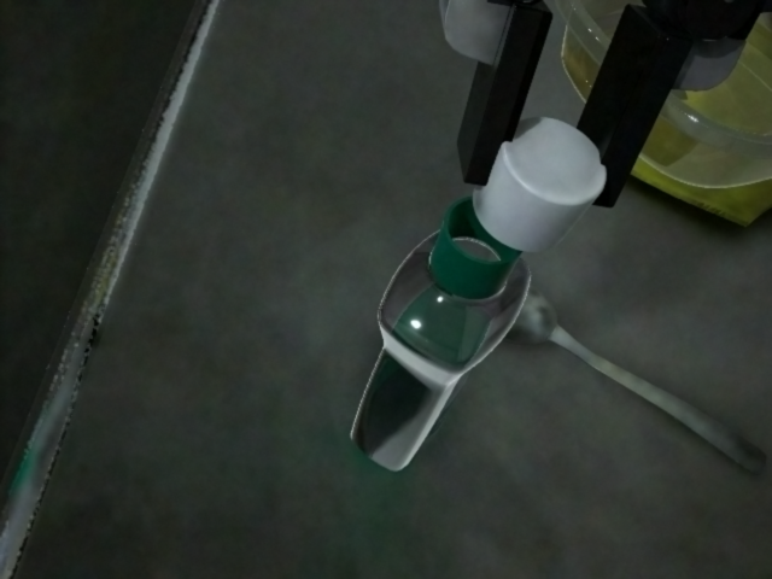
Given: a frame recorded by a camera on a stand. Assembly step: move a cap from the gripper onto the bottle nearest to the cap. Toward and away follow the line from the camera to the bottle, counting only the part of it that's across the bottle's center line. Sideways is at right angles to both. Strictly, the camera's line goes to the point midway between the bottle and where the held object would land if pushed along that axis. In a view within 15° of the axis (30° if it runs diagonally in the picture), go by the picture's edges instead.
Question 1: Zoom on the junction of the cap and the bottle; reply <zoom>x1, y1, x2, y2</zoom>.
<zoom>380, 110, 640, 370</zoom>
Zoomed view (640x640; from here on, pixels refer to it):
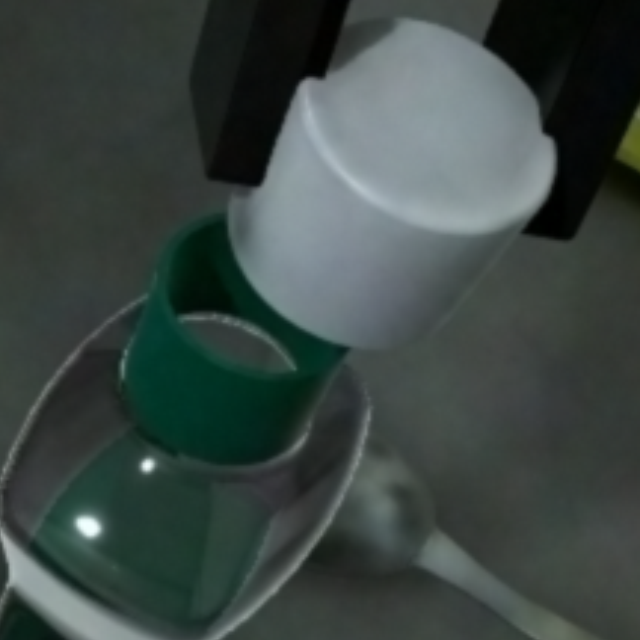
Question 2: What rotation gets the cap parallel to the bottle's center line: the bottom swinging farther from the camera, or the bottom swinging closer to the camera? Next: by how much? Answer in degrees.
0°
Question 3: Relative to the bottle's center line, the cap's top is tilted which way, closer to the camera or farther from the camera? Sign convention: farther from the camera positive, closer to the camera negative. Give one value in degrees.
0
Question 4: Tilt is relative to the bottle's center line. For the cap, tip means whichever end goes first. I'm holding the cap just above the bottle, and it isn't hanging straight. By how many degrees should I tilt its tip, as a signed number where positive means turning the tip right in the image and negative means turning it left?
5°
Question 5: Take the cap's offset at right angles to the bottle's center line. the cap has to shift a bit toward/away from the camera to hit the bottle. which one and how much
toward, 4.3 mm
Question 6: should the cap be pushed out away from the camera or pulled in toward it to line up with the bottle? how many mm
pulled in toward the camera, 4.3 mm
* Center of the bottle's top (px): (259, 292)
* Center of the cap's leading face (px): (345, 244)
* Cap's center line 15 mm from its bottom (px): (416, 140)
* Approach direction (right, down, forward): [-0.14, 0.52, 0.84]
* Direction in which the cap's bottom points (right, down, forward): [-0.22, 0.48, 0.85]
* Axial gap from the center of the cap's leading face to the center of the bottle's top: 6.3 mm
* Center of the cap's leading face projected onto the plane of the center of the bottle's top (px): (325, 285)
